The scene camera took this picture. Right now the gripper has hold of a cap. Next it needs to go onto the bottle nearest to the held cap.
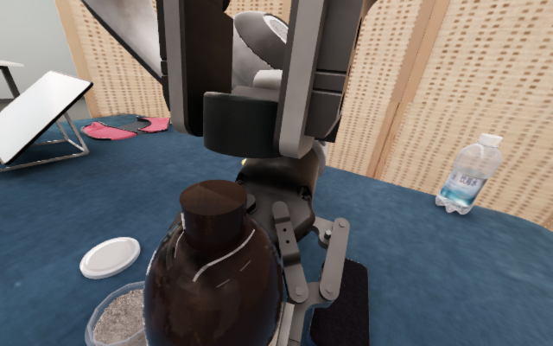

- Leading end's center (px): (247, 147)
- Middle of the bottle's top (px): (214, 194)
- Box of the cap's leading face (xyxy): [203, 138, 288, 158]
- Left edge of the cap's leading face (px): (203, 143)
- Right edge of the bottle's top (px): (247, 193)
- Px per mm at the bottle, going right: 2.8
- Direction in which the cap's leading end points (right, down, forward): [-0.13, 0.94, 0.32]
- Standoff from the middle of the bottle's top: 19.6 mm
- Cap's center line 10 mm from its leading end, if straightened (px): (248, 116)
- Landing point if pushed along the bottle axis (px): (246, 195)
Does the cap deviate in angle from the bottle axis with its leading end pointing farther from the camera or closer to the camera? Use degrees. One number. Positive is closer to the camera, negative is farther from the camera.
7
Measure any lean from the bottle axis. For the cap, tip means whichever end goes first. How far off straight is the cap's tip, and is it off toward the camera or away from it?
7°, toward the camera
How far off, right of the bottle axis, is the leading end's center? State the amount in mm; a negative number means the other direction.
11.6
